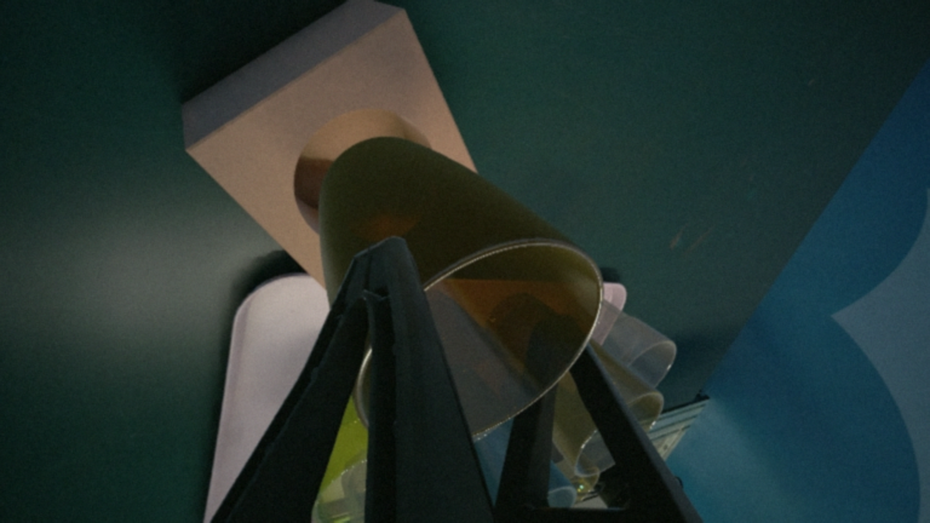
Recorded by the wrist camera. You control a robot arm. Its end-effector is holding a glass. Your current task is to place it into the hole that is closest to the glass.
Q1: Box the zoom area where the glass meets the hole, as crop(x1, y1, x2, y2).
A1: crop(200, 50, 580, 430)
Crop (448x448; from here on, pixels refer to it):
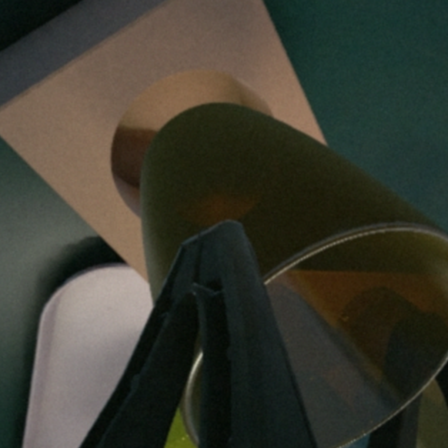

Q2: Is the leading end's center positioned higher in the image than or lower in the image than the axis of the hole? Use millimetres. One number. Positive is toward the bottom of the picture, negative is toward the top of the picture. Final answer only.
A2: -3.1

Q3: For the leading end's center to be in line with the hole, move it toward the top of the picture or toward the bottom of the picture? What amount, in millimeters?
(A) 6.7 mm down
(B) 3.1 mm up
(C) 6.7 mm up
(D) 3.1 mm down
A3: D

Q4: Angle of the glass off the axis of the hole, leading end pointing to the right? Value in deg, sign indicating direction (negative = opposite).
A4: 3

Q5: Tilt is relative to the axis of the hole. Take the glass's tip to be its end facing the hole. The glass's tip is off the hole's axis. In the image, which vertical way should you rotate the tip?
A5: Down

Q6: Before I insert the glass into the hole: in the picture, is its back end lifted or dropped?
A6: Dropped
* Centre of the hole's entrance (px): (201, 157)
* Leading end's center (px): (213, 169)
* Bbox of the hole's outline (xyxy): [110, 69, 278, 232]
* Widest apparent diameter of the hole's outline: 174 px
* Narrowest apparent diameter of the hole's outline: 157 px
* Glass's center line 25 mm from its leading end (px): (237, 204)
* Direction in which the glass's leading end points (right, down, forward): [-0.44, -0.56, 0.70]
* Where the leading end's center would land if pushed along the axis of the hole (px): (197, 151)
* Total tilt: 4°
